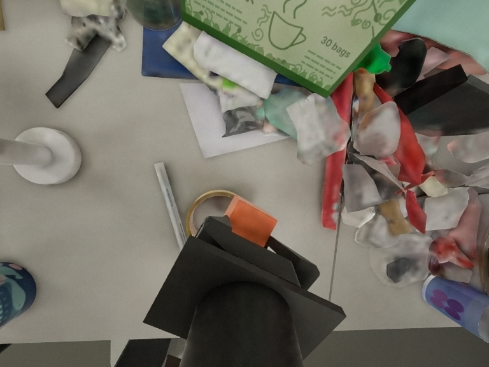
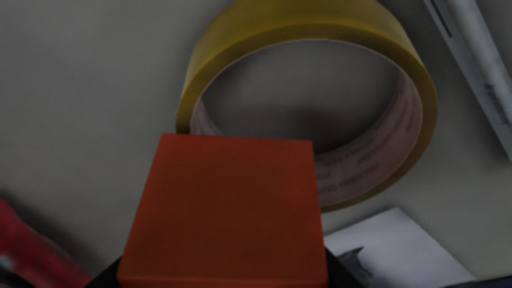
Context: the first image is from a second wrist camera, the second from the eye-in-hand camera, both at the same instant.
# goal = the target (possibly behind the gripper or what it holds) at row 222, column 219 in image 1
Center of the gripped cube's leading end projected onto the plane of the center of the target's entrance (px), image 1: (241, 218)
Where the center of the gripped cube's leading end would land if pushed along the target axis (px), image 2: (235, 176)
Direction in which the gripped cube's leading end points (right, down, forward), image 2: [0.00, -0.68, 0.73]
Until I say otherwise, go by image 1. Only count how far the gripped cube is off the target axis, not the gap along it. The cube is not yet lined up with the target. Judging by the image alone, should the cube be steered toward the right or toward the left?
Toward the left
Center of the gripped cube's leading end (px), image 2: (235, 186)
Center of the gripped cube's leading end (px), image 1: (241, 219)
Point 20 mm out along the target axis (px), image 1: (219, 227)
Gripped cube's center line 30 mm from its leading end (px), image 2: (230, 261)
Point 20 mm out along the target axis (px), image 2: (310, 186)
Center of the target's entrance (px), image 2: (304, 142)
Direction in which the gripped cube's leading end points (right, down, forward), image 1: [-0.13, -0.06, 0.99]
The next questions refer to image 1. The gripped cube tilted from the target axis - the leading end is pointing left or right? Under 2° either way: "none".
none
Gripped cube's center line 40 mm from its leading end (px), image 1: (245, 228)
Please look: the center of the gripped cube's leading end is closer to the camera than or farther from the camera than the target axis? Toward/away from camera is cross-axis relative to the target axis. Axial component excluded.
Closer
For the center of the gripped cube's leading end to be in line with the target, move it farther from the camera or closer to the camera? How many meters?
Farther, 0.001 m
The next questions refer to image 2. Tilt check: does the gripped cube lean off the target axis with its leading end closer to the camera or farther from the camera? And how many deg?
0°
